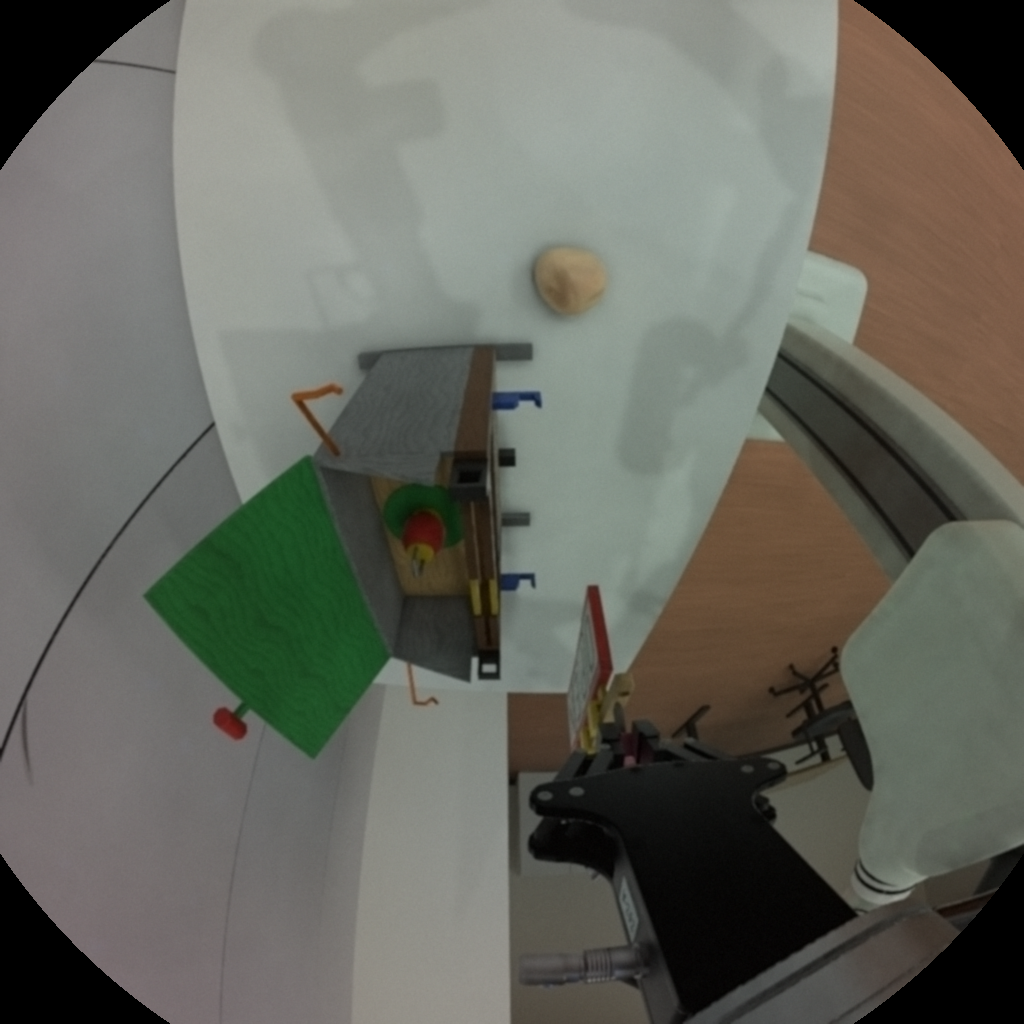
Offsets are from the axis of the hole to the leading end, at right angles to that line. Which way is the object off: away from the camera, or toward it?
toward
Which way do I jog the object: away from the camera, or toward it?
away
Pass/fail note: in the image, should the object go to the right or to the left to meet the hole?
To the right
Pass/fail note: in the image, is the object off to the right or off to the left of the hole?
Off to the left
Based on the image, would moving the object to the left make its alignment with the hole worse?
Yes
